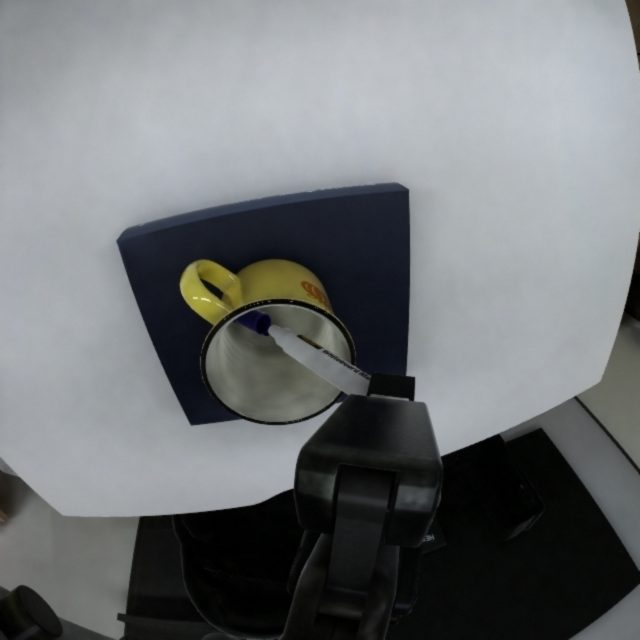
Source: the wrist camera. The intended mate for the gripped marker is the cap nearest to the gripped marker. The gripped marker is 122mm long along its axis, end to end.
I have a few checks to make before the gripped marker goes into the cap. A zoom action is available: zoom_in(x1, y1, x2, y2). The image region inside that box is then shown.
zoom_in(220, 270, 320, 370)
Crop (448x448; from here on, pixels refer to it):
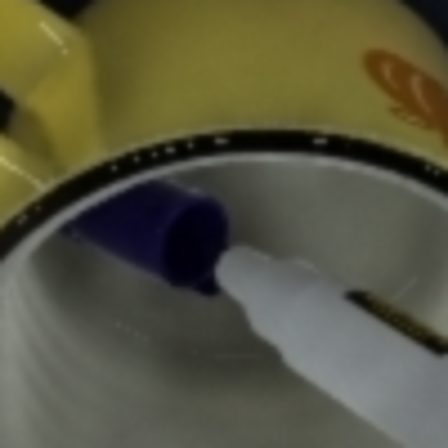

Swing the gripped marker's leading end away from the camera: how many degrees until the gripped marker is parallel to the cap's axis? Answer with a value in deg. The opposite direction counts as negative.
-6

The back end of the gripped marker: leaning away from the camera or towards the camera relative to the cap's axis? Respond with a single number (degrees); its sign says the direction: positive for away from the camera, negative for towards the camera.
-6

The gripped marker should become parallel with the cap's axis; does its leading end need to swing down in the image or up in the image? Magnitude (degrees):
down, 6 deg

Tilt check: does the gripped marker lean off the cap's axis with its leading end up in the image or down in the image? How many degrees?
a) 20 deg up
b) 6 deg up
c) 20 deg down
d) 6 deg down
b

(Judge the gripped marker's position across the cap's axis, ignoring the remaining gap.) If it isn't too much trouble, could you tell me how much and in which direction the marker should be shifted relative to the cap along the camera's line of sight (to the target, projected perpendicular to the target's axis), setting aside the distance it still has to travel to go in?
5 mm away from the camera
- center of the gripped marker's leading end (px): [206, 248]
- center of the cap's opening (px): [194, 242]
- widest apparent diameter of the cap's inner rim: 82 px
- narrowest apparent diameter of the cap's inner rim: 56 px
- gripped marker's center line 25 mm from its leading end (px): [305, 313]
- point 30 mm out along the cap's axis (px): [330, 303]
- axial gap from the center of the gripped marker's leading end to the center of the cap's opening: 7 mm
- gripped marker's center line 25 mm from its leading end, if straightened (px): [324, 300]
